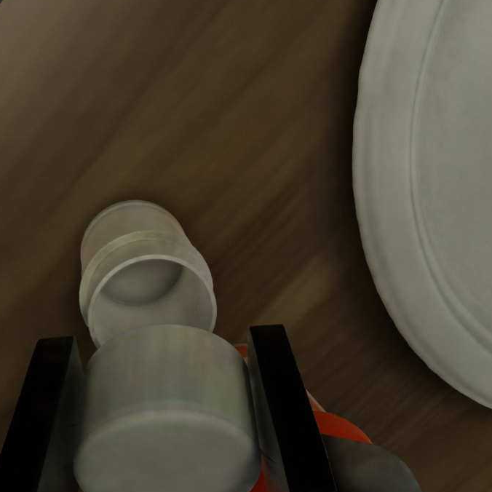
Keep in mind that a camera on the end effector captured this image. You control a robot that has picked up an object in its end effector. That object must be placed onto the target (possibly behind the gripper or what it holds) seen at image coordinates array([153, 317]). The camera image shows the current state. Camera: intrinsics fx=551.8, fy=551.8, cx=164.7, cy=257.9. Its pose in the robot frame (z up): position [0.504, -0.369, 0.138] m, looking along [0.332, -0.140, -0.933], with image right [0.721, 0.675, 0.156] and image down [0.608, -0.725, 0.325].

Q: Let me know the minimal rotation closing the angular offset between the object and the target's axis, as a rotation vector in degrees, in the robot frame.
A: [-19, -7, 0]

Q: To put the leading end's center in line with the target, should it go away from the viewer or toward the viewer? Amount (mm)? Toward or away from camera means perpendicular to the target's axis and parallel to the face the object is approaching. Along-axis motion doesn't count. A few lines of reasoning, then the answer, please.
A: Leading end at (166, 383), target at (153, 317)
Gap along the axis ≈ 19.0 mm
Pushed straight on, it lands at (153, 339)
Its miss has a component of 20.8 px away from the viewer
Scale that way ≈ 3.92 px/mm
Offset = 20.8 / 3.92 = 5.3 mm
Answer: Toward, 5.3 mm

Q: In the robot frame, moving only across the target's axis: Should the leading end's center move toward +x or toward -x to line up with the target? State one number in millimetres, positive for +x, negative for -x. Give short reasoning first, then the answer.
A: Move to the right ≈ 1.6 mm, along [0.53, 0.85, 0.00]
Move away from the viewer ≈ -5.3 mm, along [0.85, -0.53, 0.00]
x: 1.6 × 0.53 + -5.3 × 0.85 = -3.7 mm
Answer: -3.7

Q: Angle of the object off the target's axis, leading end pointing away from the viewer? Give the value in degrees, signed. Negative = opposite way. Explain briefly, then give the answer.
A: Leading end at (166, 383)
20 mm back along its center line: (167, 476)
If it were straight, that would be at (185, 449)
The difference has a component of 26.0 px away from the viewer
At about 4.85 px/mm, that's 26.0 / 4.85 = 5.4 mm
Its rear end leans asin(5.4 / 20) = 16° that way, so its leading end points toward the viewer
Answer: -16

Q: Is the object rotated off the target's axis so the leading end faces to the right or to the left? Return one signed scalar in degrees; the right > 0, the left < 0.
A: 12

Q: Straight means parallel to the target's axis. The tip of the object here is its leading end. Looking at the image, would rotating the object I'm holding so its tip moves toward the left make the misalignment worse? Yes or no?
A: No

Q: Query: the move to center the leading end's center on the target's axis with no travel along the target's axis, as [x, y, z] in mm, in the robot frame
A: [-3.7, 4.2, 0.0]

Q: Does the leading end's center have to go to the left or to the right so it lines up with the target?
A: Right

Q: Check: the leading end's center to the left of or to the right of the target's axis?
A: Left

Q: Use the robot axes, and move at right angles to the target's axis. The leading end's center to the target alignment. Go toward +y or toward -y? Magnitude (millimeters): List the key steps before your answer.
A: Move to the right ≈ 1.6 mm, along [0.53, 0.85, 0.00]
Move away from the viewer ≈ -5.3 mm, along [0.85, -0.53, 0.00]
y: 1.6 × 0.85 + -5.3 × -0.53 = 4.2 mm
Answer: +y, 4.2 mm

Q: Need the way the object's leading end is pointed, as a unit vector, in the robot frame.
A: [-0.11, 0.32, -0.94]

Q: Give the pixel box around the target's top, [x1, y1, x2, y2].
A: [87, 254, 216, 374]

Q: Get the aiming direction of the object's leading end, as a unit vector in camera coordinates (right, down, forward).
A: [-0.01, -0.61, 0.79]

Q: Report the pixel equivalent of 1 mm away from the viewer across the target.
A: 4.0

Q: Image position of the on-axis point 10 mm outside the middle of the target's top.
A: (160, 337)

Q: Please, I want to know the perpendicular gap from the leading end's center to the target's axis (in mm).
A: 5.5 mm
